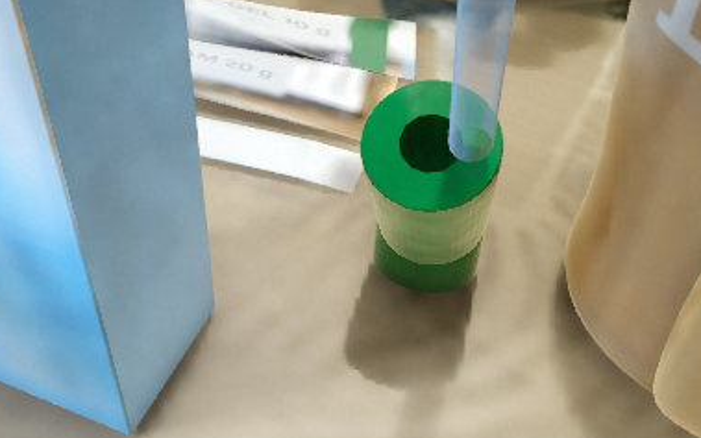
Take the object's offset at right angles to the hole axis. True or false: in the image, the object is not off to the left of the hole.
True
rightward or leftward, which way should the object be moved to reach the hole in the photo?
leftward
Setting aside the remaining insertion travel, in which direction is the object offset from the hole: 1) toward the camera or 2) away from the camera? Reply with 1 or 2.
1
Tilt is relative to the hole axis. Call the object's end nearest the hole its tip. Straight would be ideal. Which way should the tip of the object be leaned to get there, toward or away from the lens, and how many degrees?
Away from the lens, 14.0°
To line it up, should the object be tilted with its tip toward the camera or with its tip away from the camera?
Tilt it 14.0° with its tip away from the camera.
